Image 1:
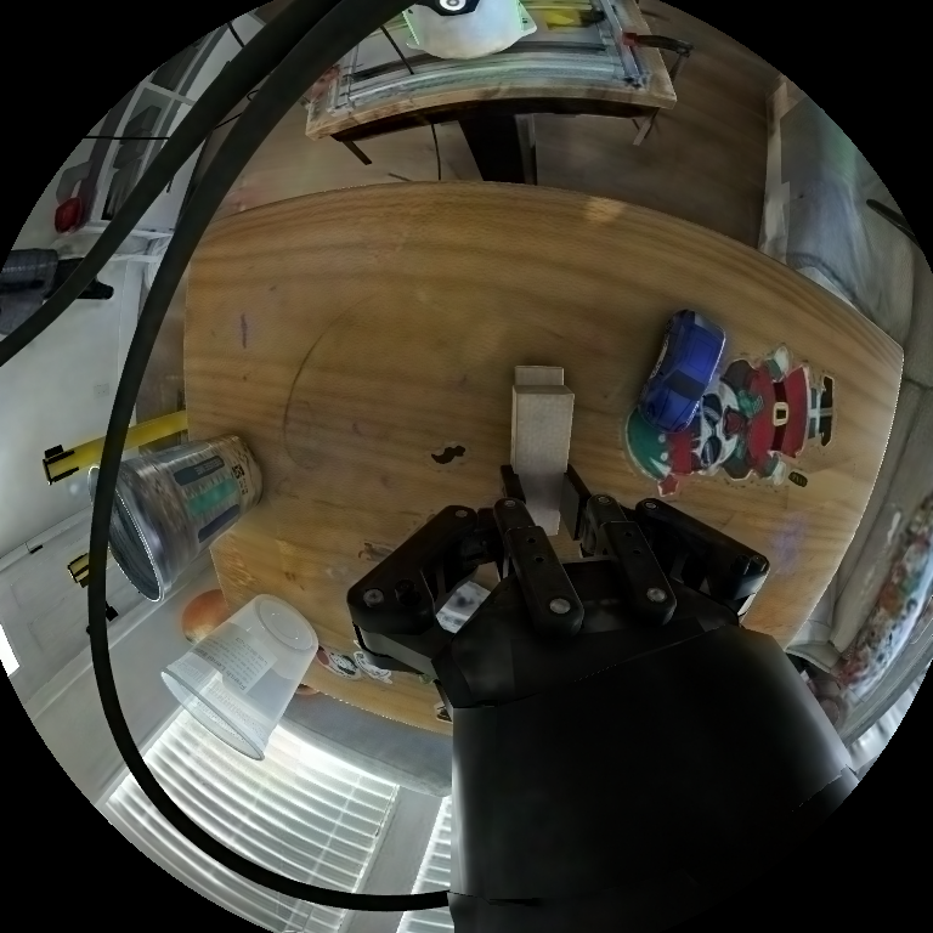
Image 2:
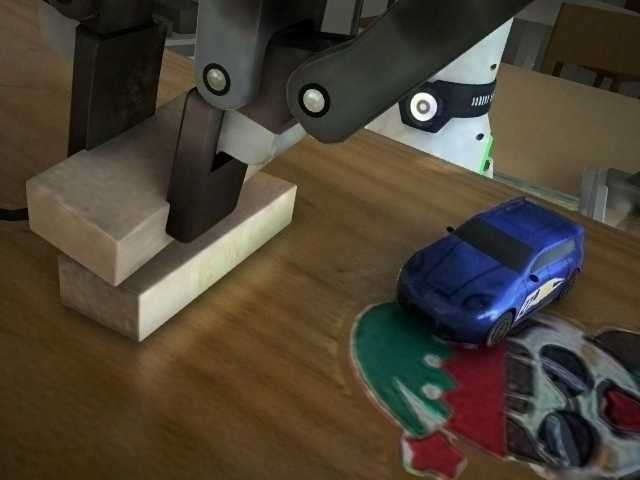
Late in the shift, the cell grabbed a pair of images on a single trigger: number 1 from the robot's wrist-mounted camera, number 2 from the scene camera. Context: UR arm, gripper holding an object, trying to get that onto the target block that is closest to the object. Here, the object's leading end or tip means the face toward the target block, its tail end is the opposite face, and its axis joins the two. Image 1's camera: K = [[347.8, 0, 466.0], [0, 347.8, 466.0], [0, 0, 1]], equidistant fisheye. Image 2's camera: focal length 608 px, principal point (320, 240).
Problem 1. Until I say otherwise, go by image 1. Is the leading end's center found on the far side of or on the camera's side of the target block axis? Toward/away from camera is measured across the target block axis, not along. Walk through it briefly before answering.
Image 1: leading end at (535, 458), target block at (537, 439)
Image 2: leading end at (182, 179), target block at (196, 214)
Let g be the gap along the axis, d the offset away from image 1's camera, and s the offset to the right in image 1
s ≈ -0.9 mm
In image 1 it looks 9.3 mm out along the axis: 0.25 g + 0.97 d + 0.01 s = 9.3
In image 2 it looks 8.8 mm out along the axis: 0.87 g - 0.42 d - 0.27 s = 8.8
Solving: g = 12.9 mm, d = 6.3 mm
Answer: far side
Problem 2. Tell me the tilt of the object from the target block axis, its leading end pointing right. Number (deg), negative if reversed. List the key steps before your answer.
Leading end at (535, 458)
10 mm back along its center line: (539, 468)
If it were straight, that would be at (534, 465)
The difference has a component of 4.2 px right
At about 2.13 px/mm, that's 4.2 / 2.13 = 2.0 mm
Its tail end leans asin(2.0 / 10) = 12° that way, so its leading end points left
Answer: -12
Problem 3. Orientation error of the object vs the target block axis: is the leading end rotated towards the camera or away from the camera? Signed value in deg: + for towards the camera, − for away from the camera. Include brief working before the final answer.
Leading end at (535, 458)
10 mm back along its center line: (539, 468)
If it were straight, that would be at (534, 465)
The difference has a component of 3.5 px away from the camera
At about 2.02 px/mm, that's 3.5 / 2.02 = 1.7 mm
Its tail end leans asin(1.7 / 10) = 10° that way, so its leading end points towards the camera
Answer: 10
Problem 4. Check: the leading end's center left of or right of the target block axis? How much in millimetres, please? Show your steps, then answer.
Leading end at (535, 458), target block at (537, 439)
Gap along the axis ≈ 12.9 mm
Pushed straight on, it lands at (535, 451)
Its miss has a component of 1.7 px left
Scale that way ≈ 1.89 px/mm
Offset = 1.7 / 1.89 = 0.9 mm
Answer: left, 0.9 mm
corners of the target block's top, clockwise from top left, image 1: (513, 366), (564, 367), (556, 507), (511, 504)
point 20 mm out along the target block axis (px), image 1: (537, 450)
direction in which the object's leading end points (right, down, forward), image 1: [-0.01, -0.48, 0.88]
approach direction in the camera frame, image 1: [0.20, -0.32, 0.93]
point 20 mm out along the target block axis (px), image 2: (201, 148)
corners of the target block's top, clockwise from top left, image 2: (54, 255), (233, 159), (299, 184), (140, 296)
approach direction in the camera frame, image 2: [-0.17, 0.84, 0.51]
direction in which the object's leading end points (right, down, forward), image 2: [-0.26, 0.68, 0.69]
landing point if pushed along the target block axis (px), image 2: (179, 221)
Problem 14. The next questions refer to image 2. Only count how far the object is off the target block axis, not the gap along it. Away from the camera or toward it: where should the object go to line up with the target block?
Away from it
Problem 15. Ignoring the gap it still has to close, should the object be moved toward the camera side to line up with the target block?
No
